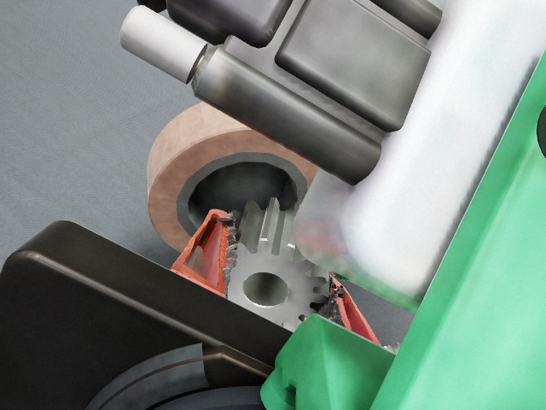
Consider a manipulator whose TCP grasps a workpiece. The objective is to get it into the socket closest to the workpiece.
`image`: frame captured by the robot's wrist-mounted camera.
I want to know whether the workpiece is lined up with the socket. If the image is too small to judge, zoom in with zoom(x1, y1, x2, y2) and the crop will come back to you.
zoom(70, 50, 350, 330)
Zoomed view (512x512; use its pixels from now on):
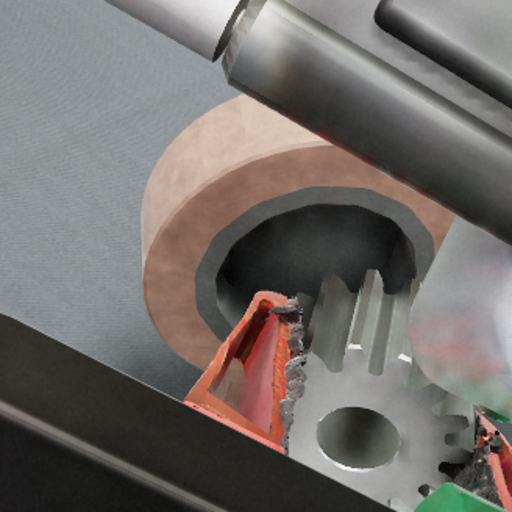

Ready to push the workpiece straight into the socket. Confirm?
Not yet. Swing the workpiece's tail end 17° to the right and 16° away from the viewer, pivoting on its leading end. Shift the workpiece 7.5 mm to the left and 4.2 mm toward the viewer. Then slide it straight in.

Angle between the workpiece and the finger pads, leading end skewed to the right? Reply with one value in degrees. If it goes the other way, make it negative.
0
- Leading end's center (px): (373, 355)
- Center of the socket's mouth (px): (318, 283)
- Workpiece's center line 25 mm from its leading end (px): (357, 439)
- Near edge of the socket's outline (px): (296, 207)
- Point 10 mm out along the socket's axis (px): (326, 316)
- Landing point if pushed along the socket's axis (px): (354, 287)
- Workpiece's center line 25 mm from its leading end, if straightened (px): (402, 457)
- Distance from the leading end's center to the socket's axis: 8.6 mm
